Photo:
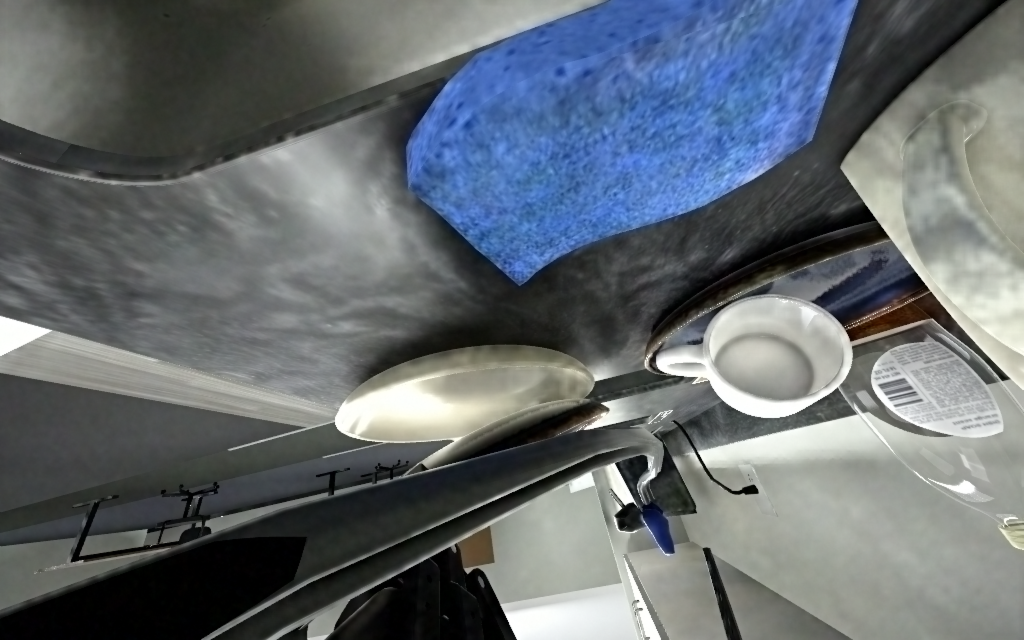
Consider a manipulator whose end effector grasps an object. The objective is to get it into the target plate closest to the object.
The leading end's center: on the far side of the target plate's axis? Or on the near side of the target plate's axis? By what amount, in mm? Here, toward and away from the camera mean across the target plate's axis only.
Unclear from this view: probably between 12.0 mm to the near side and 4.0 mm to the far side. A closer look or another angle would help.
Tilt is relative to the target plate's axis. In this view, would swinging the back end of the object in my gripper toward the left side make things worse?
No
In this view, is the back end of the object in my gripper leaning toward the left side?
No
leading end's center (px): (480, 447)
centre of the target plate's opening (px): (474, 413)
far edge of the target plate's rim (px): (477, 434)
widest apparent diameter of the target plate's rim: 253 px
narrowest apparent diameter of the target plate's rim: 63 px
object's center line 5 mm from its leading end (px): (482, 452)
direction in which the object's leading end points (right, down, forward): [-0.45, -0.78, 0.43]
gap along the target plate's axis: 30.2 mm
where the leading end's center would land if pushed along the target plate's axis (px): (476, 412)
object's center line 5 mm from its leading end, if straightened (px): (481, 453)
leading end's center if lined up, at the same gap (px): (479, 447)
